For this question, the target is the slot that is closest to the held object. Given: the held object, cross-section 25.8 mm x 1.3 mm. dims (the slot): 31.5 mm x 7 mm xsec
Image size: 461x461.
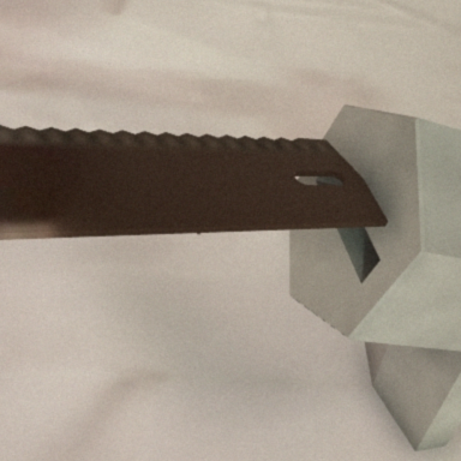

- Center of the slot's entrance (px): (345, 217)
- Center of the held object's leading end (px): (362, 181)
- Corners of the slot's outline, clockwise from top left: (330, 156), (380, 260), (361, 284), (315, 180)
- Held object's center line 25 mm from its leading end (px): (255, 180)
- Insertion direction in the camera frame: [0.88, 0.12, 0.45]
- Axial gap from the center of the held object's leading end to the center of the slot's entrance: 2 mm
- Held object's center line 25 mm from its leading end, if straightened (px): (253, 155)
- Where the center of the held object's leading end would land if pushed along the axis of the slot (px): (368, 182)
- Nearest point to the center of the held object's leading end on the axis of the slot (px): (339, 215)
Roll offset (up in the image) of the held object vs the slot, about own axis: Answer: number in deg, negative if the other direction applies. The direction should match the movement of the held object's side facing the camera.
3
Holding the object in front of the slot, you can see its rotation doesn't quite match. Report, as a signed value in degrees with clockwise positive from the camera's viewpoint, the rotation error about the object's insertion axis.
-3 degrees
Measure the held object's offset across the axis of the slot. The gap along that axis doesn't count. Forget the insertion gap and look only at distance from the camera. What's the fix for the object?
Move it away from the camera.
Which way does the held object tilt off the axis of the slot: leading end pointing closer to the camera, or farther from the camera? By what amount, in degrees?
5° farther
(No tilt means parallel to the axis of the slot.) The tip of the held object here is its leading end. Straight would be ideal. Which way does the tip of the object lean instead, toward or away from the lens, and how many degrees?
Away from the lens, 5°
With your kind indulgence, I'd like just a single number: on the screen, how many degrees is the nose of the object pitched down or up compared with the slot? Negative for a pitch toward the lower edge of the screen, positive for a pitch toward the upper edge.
+10°
